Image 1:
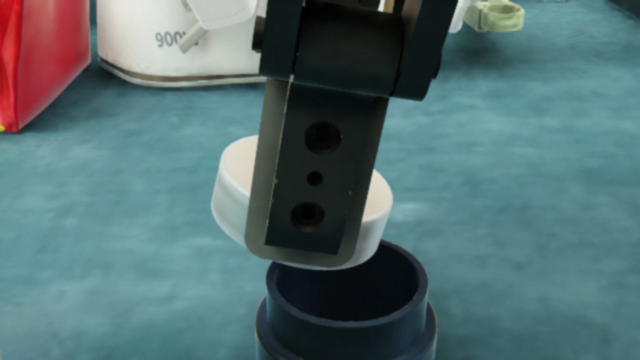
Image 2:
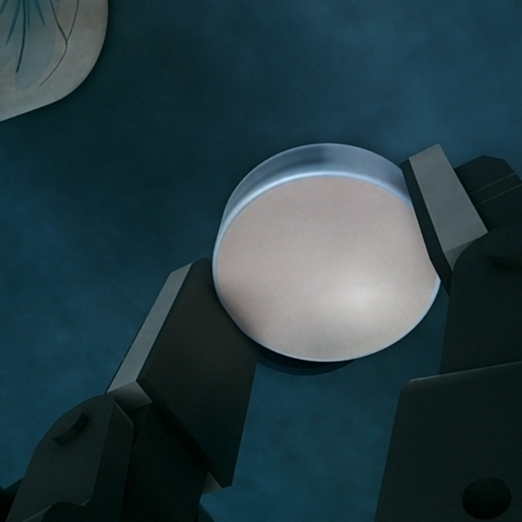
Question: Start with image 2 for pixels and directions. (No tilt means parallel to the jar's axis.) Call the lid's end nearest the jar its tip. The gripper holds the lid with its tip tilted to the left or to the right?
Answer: The tip is tilted to the left.
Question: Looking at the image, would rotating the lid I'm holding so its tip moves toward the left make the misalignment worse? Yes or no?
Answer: Yes
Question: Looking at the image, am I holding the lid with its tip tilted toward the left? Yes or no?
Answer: Yes
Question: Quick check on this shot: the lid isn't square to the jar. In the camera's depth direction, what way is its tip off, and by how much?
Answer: Toward the camera, 10.2°
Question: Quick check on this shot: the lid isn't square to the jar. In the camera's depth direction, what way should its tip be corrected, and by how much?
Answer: Away from the camera, 10.2°
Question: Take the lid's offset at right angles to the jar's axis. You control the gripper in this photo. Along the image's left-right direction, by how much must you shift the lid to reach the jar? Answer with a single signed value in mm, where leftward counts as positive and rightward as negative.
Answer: +1 mm
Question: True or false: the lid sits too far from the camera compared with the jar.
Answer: False
